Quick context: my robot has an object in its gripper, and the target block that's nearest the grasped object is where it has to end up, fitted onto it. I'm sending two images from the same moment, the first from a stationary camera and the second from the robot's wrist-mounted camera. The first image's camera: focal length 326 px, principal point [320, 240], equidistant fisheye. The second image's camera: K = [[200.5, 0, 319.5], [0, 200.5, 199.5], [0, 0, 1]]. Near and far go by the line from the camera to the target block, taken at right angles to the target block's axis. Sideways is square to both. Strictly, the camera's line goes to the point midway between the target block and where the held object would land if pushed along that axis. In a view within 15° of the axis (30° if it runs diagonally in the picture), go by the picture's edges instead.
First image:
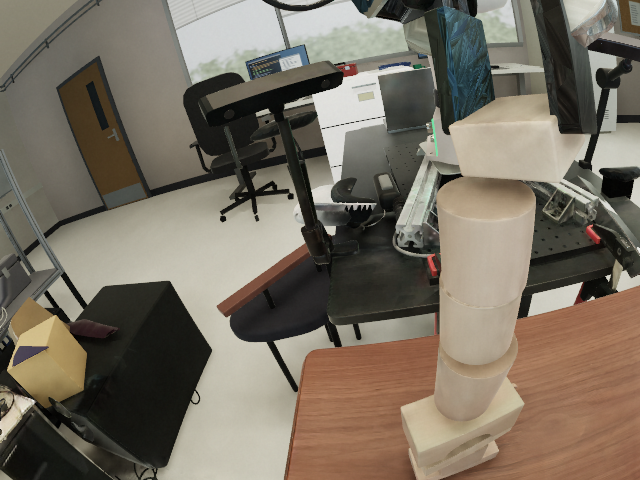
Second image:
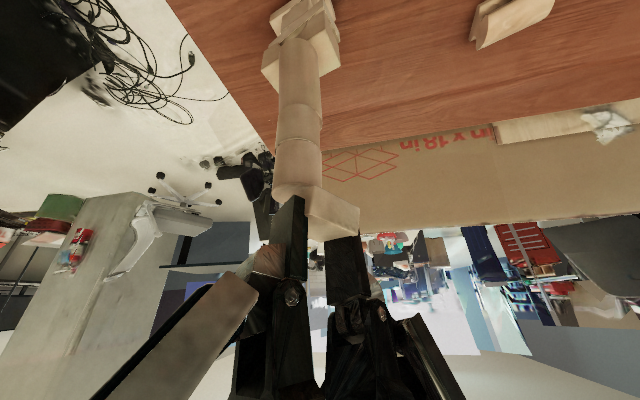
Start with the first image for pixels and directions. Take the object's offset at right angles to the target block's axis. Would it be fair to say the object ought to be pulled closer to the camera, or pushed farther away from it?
pulled

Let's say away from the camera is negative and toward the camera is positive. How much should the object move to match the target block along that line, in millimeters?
+8.0 mm

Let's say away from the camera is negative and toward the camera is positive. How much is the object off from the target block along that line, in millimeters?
-8.0 mm

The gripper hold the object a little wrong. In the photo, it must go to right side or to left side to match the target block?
Left side

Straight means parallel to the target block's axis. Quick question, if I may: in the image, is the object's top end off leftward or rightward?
It is off 10.4° leftward.

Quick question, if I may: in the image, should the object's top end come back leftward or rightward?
It should come back 10.4° rightward.
